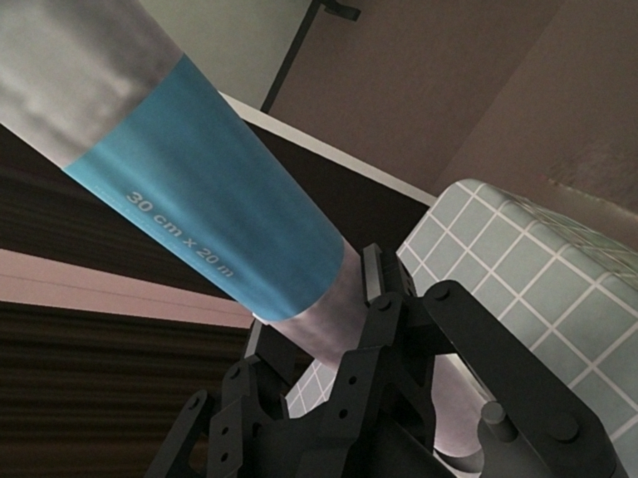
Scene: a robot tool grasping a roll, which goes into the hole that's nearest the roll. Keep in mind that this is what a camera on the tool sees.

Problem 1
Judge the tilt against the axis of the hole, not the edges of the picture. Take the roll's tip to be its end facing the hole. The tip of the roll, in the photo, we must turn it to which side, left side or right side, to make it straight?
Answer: left
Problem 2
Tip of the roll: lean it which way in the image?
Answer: Left
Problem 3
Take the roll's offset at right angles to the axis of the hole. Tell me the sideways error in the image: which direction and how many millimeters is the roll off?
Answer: Left, 4.5 mm
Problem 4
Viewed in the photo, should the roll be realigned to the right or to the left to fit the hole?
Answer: Right
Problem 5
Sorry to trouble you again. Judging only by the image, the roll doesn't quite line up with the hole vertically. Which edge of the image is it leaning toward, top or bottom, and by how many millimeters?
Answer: Top, 3.8 mm
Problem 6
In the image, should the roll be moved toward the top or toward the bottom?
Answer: Bottom
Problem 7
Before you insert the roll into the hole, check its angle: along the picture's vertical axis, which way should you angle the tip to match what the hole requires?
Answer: Up
